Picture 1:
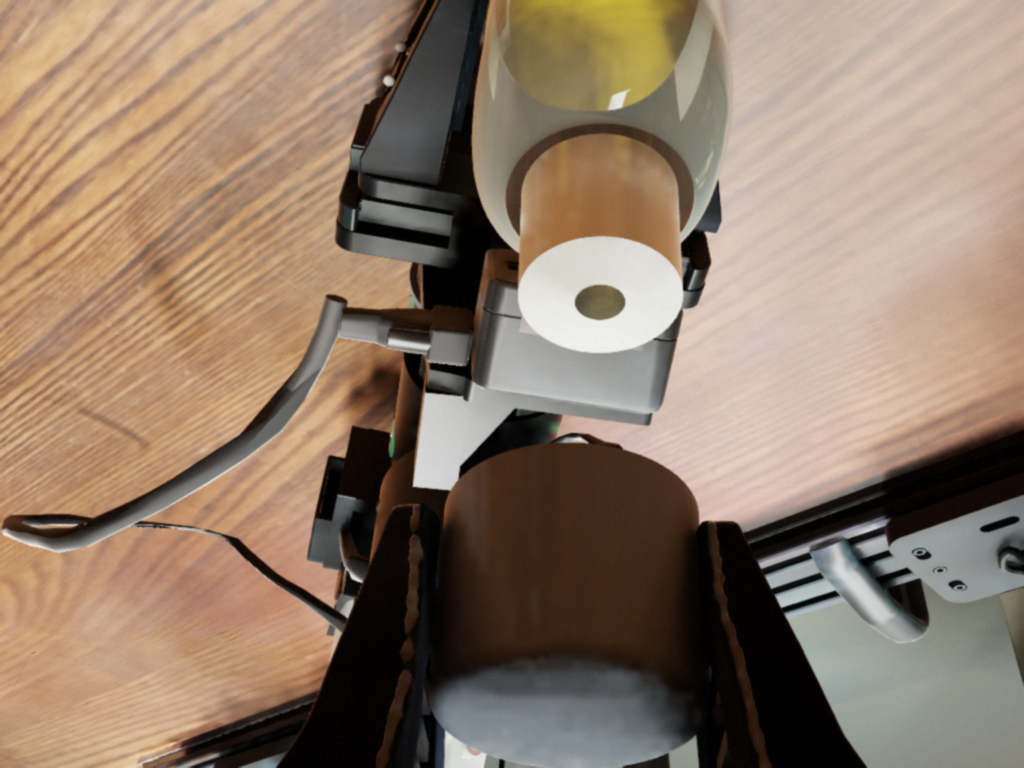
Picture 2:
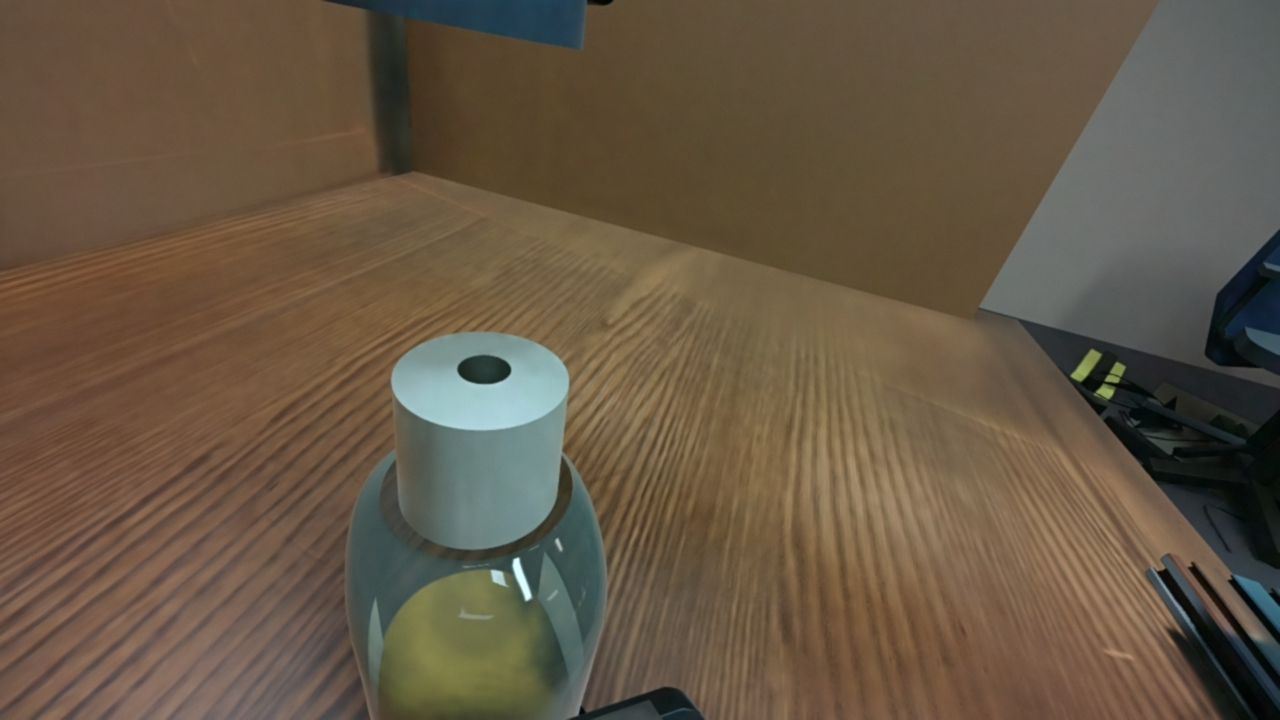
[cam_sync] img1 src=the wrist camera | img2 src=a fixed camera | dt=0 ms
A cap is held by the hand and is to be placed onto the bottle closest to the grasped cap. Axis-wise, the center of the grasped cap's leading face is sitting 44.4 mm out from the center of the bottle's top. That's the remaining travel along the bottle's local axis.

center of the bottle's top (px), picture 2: [484, 369]
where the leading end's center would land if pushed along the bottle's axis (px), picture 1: [574, 275]
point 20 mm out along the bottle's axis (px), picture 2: [487, 246]
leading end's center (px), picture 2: [439, 21]
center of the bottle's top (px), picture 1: [600, 302]
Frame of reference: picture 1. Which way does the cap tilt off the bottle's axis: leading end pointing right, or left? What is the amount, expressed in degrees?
0°
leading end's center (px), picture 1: [570, 520]
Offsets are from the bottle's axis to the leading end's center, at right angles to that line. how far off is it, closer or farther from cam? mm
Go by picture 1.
closer, 6 mm
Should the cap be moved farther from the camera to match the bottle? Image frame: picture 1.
Yes
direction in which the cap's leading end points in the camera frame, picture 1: [0.05, -0.75, 0.66]
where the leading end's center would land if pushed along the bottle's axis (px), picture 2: [446, 353]
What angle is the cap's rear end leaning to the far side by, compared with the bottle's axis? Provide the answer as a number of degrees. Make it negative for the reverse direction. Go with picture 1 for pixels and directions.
-1
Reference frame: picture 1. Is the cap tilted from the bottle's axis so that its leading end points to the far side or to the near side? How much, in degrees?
far side, 1°
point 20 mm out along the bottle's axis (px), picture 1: [600, 400]
